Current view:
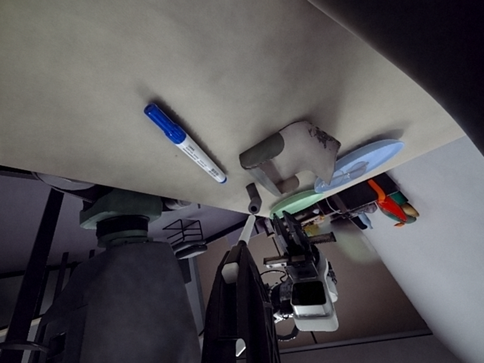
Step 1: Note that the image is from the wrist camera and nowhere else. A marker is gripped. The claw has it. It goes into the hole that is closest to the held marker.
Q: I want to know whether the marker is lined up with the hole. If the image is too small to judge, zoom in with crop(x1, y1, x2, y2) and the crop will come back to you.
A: crop(190, 180, 290, 280)
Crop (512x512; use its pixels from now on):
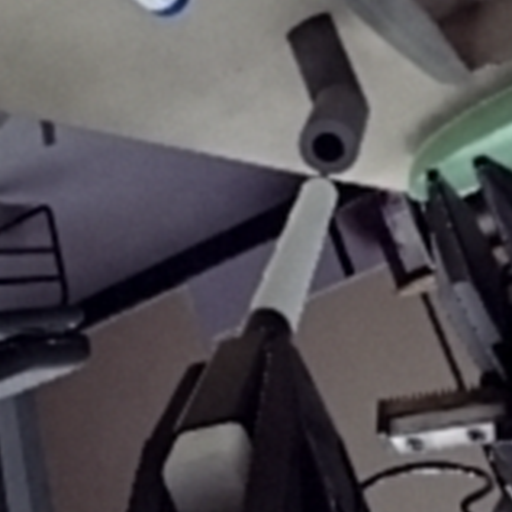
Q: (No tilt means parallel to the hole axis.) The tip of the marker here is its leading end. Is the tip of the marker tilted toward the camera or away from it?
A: away
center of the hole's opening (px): (328, 147)
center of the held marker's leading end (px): (322, 186)
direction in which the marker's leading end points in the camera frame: [0.21, -0.14, 0.97]
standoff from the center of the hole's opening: 23.4 mm
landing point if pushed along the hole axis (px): (334, 151)
